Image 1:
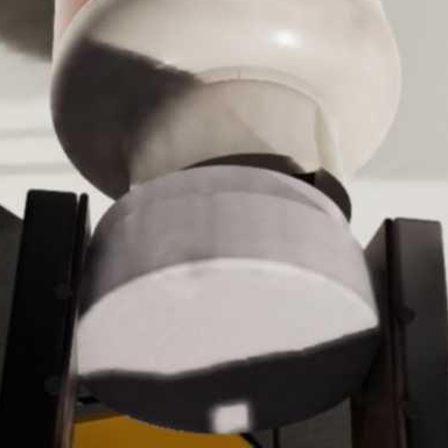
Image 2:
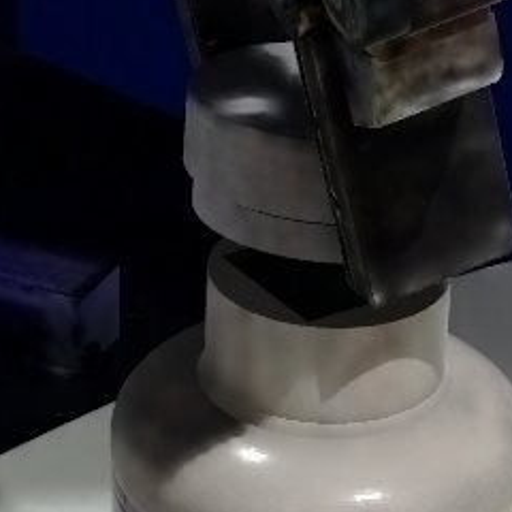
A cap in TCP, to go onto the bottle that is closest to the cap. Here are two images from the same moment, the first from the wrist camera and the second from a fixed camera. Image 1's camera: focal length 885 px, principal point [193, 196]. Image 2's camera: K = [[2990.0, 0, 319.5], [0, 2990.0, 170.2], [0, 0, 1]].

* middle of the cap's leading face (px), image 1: [221, 258]
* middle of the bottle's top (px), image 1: [241, 226]
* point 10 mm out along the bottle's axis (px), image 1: [249, 283]
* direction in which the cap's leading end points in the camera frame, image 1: [-0.01, -0.73, 0.68]
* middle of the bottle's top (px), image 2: [329, 268]
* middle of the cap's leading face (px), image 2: [330, 208]
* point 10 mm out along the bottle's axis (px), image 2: [332, 199]
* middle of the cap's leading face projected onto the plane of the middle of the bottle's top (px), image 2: [328, 253]
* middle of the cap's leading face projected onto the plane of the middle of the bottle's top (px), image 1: [217, 219]

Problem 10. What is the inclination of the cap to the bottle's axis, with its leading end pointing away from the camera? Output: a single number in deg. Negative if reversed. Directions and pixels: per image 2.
-5

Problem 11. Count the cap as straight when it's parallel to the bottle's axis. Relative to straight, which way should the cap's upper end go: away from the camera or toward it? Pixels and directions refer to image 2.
Its upper end should go toward the camera.

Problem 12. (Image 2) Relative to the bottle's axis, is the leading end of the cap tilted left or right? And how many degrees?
2° left

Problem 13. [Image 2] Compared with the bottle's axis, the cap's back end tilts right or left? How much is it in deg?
2° right

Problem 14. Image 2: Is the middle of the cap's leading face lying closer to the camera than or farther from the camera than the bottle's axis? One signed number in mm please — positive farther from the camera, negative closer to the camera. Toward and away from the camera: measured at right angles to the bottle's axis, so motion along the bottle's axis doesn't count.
4

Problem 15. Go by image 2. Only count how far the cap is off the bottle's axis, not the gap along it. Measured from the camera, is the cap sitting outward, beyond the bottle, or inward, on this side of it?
Outward

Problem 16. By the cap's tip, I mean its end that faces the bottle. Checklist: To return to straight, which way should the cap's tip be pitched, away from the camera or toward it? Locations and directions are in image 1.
The tip should be pitched 4° toward the camera.

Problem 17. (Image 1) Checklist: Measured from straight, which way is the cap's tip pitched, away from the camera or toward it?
The tip is pitched 4° away from the camera.
